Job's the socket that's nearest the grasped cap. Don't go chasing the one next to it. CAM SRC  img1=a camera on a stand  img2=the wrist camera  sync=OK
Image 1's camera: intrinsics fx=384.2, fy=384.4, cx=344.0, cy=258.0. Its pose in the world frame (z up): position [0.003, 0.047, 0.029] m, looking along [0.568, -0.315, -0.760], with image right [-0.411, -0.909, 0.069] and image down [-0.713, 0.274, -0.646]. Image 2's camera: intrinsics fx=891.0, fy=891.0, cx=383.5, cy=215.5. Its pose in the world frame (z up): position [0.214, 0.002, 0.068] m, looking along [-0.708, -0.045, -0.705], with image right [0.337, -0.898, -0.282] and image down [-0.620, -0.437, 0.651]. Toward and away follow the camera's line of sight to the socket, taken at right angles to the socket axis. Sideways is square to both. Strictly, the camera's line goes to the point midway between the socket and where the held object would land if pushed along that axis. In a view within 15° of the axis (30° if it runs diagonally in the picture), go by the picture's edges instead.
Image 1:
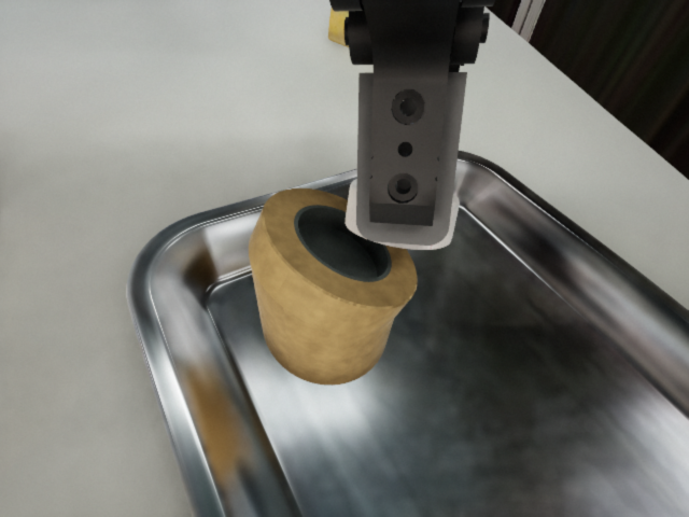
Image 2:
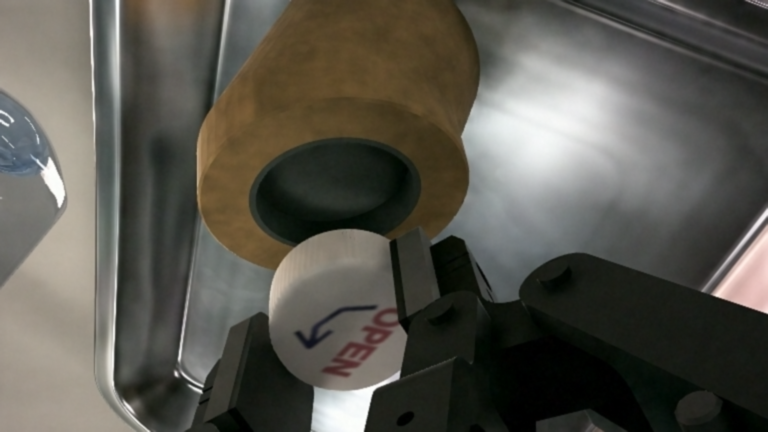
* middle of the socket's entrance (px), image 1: (345, 240)
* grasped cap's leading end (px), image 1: (398, 229)
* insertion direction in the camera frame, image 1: [-0.45, 0.70, 0.55]
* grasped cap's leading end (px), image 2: (345, 296)
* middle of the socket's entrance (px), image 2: (336, 198)
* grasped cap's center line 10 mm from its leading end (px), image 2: (348, 323)
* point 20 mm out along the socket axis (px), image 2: (346, 276)
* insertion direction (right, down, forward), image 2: [-0.13, -0.78, 0.62]
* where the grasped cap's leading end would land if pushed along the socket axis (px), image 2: (337, 235)
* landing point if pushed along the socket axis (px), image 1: (370, 267)
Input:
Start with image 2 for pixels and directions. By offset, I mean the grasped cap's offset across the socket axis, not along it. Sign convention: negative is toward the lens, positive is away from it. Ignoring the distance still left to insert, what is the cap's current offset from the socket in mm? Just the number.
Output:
12.7
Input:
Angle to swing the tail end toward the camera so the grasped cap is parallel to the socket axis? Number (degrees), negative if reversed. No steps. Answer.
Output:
-25
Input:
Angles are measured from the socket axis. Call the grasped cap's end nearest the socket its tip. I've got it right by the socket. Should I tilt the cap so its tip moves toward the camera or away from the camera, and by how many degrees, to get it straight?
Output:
Tip toward the camera, 25°
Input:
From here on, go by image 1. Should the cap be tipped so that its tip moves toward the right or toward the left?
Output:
Its tip should move toward the left.
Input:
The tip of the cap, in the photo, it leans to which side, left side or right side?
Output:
right
